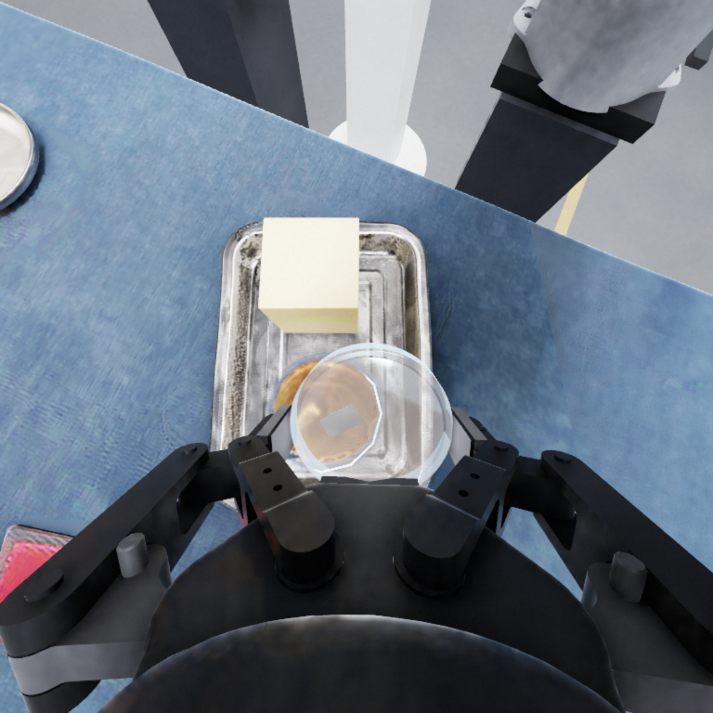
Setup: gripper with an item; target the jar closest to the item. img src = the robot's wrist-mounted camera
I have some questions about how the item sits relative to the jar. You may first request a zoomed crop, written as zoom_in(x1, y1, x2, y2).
zoom_in(220, 270, 580, 630)
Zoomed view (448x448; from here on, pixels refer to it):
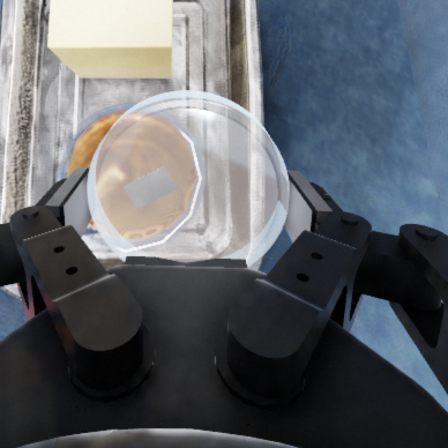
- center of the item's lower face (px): (186, 181)
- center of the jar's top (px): (129, 176)
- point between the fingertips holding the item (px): (185, 184)
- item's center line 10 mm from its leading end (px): (186, 192)
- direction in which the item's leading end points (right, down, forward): [0.06, -0.21, 0.97]
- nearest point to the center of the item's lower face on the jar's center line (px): (123, 180)
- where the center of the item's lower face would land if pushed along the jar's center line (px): (183, 178)
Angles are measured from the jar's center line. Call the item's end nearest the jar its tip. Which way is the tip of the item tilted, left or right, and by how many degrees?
Right, 5 degrees
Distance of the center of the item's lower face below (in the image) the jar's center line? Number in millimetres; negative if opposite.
0.7
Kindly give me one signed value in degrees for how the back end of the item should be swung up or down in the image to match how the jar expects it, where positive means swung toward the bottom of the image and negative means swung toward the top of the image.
-21°
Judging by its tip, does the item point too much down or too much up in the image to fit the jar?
up
